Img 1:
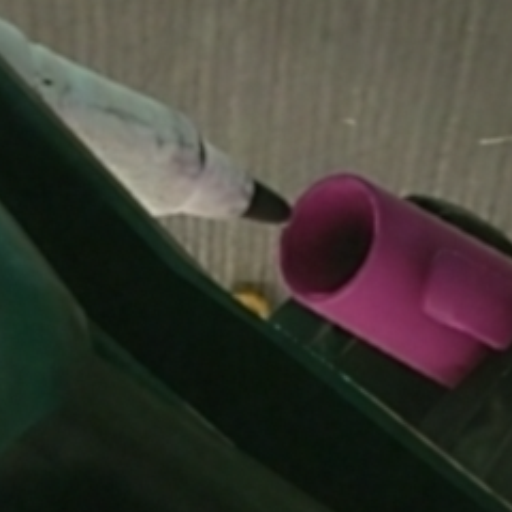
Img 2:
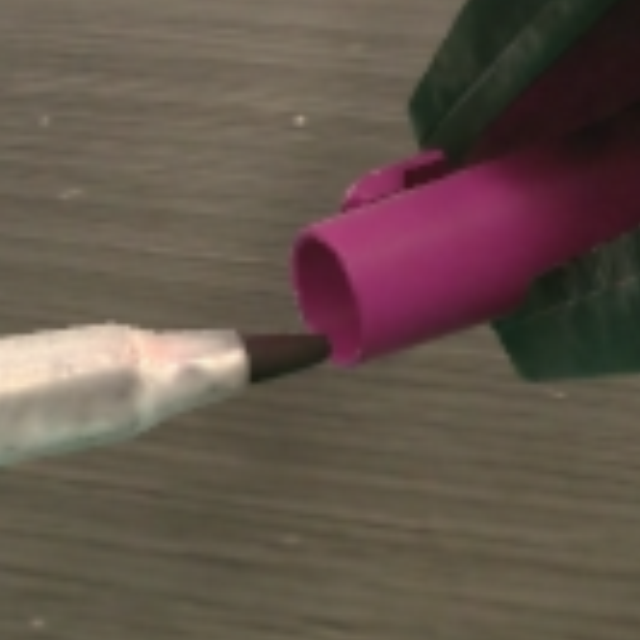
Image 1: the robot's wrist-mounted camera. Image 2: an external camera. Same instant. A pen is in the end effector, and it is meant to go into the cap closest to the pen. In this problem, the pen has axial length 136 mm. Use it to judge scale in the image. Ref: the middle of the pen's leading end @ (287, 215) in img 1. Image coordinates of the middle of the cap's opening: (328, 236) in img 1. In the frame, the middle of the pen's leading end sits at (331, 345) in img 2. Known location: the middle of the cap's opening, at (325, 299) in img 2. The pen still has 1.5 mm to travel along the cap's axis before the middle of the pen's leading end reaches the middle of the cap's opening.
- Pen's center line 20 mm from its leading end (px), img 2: (67, 390)
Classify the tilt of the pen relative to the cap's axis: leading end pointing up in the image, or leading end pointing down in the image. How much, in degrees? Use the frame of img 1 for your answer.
Up, 5°
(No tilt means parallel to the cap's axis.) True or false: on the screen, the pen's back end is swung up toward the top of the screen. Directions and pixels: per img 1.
False
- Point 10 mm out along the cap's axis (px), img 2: (203, 342)
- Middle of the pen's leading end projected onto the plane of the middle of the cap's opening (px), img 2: (348, 339)
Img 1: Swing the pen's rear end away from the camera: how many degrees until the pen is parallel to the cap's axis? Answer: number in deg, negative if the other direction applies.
+8
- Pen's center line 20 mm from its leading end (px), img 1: (129, 149)
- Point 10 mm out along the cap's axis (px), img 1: (243, 188)
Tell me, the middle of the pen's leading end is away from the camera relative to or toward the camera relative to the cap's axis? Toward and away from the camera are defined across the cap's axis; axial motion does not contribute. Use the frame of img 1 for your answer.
Away
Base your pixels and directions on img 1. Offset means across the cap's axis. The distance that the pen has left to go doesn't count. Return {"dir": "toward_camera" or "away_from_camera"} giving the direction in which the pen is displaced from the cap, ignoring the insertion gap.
{"dir": "away_from_camera"}
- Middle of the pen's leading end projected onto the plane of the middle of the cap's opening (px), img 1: (299, 222)
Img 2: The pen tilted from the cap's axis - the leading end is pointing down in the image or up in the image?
Down
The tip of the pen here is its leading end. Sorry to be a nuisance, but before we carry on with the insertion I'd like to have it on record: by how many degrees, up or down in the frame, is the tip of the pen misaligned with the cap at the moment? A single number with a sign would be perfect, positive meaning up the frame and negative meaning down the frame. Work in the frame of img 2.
-9°
